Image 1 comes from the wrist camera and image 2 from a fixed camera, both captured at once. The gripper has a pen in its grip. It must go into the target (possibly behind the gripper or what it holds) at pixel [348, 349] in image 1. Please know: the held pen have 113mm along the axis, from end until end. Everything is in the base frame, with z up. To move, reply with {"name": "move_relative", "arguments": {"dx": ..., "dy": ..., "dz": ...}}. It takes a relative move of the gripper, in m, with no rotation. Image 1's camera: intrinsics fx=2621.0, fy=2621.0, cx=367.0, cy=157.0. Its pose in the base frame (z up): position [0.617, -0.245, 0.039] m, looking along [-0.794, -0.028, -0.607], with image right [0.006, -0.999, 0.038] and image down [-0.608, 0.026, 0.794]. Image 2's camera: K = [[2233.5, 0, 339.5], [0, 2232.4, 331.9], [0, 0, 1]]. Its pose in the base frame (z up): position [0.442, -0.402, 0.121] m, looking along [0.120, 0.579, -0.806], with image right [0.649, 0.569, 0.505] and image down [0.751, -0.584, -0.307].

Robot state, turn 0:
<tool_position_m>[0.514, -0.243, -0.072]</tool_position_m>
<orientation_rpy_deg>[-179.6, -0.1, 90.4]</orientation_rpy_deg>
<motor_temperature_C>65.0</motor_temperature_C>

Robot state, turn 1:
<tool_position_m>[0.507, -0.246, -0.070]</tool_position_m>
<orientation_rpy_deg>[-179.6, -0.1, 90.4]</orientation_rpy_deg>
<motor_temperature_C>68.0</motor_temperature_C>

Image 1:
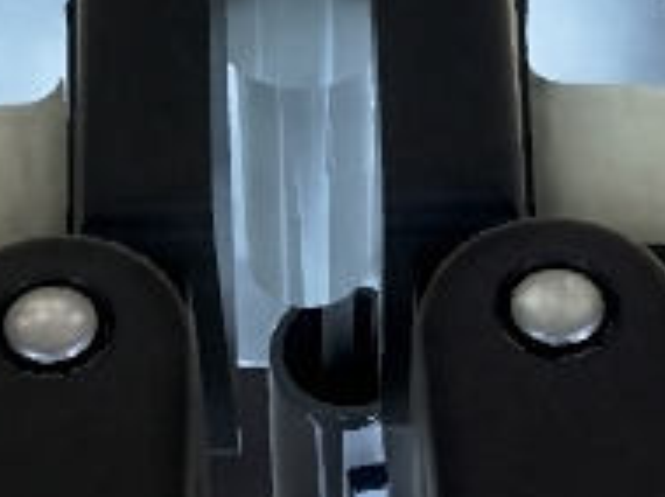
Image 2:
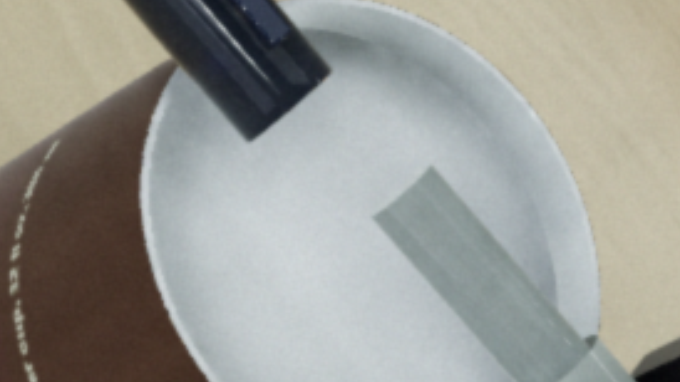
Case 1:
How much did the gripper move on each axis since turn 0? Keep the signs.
[-0.007, -0.003, 0.002]
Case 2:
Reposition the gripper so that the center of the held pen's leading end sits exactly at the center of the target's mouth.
{"name": "move_relative", "arguments": {"dx": -0.015, "dy": -0.003, "dz": -0.002}}
